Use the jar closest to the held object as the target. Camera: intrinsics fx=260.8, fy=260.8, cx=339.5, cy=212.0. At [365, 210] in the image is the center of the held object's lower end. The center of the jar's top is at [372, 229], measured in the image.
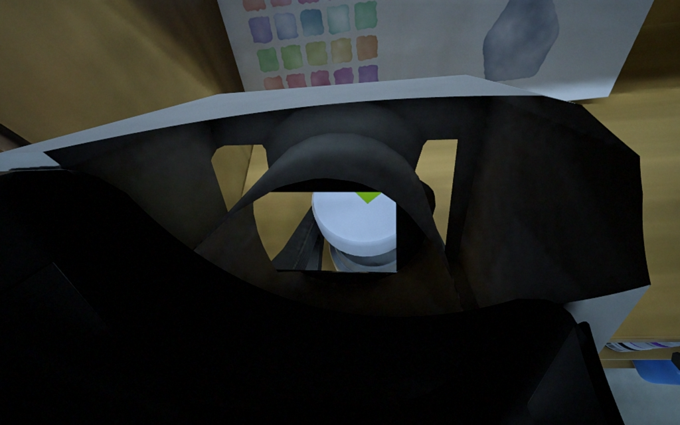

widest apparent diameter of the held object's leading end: 99 px
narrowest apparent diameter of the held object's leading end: 86 px
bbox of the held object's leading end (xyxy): [317, 170, 416, 257]
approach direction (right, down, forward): [0.12, 0.50, 0.86]
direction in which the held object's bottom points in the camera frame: [0.12, 0.48, 0.87]
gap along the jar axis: 10.8 mm
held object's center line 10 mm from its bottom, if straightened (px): [364, 198]
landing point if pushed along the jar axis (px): [366, 220]
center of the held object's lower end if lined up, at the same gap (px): [371, 218]
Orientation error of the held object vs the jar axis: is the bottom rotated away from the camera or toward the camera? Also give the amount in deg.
away, 2°
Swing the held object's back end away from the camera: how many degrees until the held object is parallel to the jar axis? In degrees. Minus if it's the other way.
2
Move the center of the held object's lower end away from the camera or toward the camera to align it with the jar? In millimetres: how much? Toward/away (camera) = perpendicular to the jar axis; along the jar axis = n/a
toward, 4.7 mm
